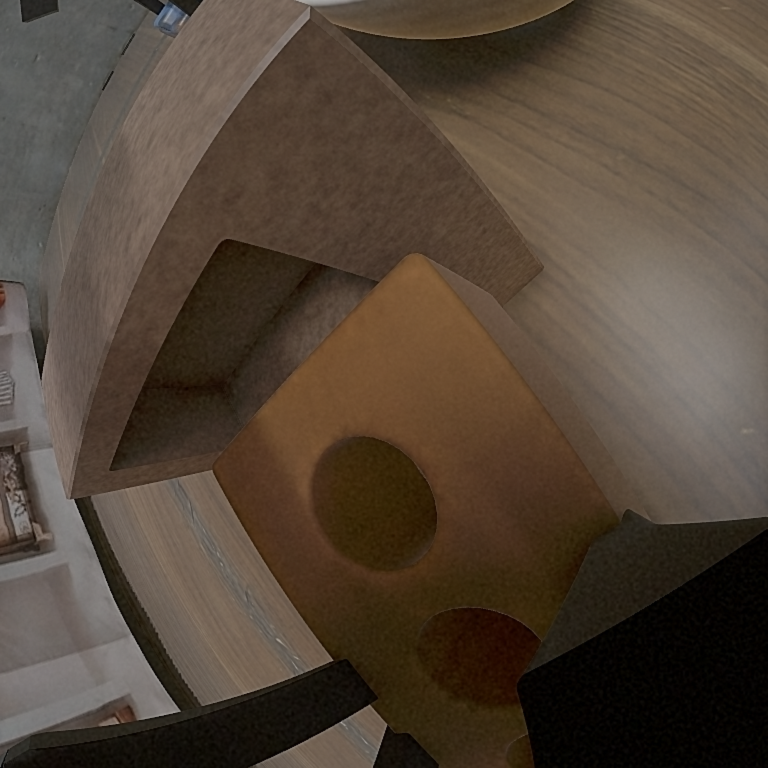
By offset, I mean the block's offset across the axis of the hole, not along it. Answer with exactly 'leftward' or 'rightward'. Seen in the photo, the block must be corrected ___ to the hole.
leftward

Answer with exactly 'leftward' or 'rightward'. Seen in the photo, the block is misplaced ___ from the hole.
rightward

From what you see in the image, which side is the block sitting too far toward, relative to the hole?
The right

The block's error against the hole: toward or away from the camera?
Away

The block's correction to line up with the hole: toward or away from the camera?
Toward

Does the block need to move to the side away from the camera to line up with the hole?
No

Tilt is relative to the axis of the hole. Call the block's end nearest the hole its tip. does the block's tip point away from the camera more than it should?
no

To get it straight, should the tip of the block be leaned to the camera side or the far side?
Lean it 3° to the far side.
